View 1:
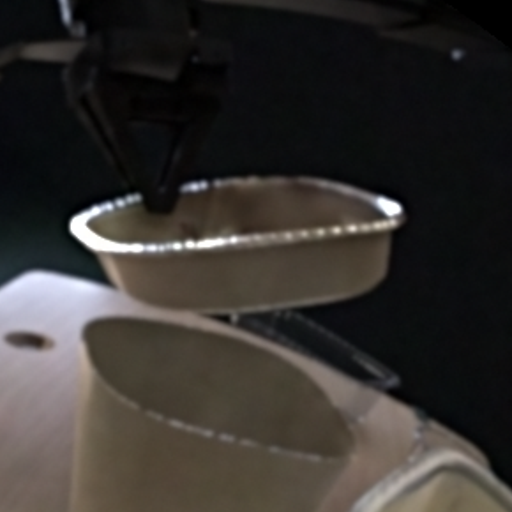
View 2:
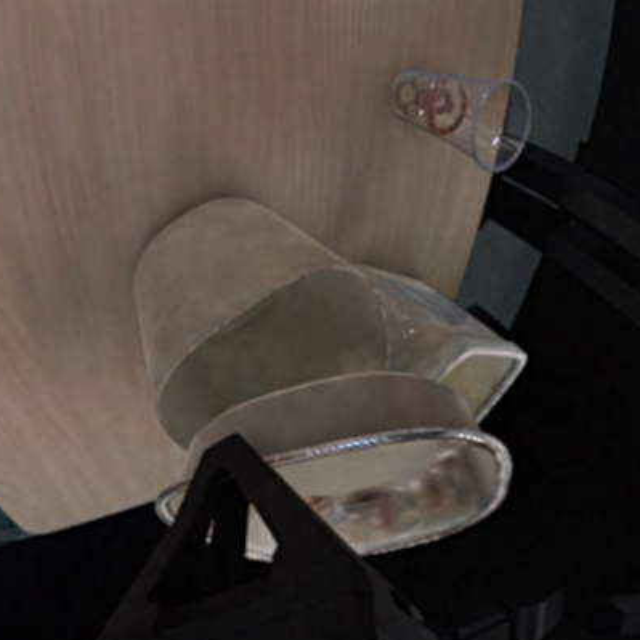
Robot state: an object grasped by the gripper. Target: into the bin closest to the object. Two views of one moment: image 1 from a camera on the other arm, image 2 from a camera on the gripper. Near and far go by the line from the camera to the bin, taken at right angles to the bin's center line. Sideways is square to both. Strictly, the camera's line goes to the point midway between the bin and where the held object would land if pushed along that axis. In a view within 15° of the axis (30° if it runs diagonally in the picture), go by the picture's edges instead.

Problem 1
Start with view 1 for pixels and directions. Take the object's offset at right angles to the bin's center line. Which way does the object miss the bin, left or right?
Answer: left

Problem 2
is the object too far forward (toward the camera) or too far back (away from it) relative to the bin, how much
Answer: too far back, 12 mm

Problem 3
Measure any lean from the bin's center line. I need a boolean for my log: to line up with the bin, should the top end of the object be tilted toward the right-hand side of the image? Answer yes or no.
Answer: yes

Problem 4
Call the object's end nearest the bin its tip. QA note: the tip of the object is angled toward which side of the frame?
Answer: Right

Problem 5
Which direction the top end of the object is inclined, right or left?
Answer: It is inclined to the left.
